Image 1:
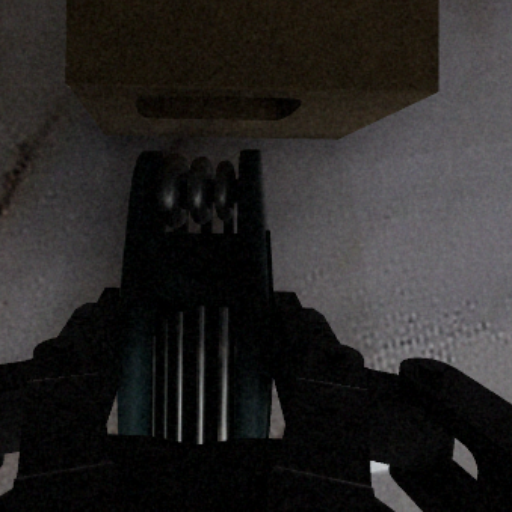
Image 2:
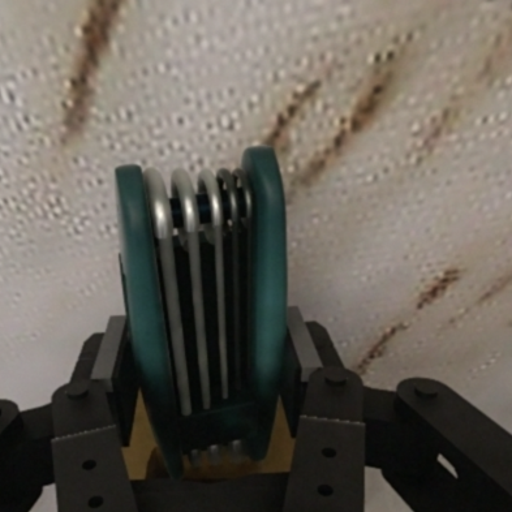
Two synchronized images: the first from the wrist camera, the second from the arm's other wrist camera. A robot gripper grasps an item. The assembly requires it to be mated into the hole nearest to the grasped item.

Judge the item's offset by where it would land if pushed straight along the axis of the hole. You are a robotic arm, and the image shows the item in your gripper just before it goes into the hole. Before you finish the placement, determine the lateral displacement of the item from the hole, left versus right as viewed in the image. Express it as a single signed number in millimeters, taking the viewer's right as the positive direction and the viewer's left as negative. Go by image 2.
+4.4 mm

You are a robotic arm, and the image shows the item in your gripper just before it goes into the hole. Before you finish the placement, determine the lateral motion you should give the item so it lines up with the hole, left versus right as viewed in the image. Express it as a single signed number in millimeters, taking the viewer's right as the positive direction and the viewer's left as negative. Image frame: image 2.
-4.4 mm

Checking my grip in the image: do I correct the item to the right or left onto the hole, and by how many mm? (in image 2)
Left, 4.4 mm

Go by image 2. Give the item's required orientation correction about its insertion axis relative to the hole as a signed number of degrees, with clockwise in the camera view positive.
16°

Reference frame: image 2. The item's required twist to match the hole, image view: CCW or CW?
CW

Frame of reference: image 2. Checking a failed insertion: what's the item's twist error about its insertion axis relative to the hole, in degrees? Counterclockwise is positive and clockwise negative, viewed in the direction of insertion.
16°

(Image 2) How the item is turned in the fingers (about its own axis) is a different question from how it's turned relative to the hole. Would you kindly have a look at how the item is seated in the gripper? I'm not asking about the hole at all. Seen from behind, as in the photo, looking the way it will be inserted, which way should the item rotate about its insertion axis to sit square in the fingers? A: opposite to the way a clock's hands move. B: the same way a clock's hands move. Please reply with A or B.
B

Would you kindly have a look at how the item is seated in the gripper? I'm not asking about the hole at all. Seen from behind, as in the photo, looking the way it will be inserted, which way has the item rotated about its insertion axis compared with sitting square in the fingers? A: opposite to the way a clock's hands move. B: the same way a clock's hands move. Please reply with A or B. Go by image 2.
A

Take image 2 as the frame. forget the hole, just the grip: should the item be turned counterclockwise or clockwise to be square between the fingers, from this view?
clockwise
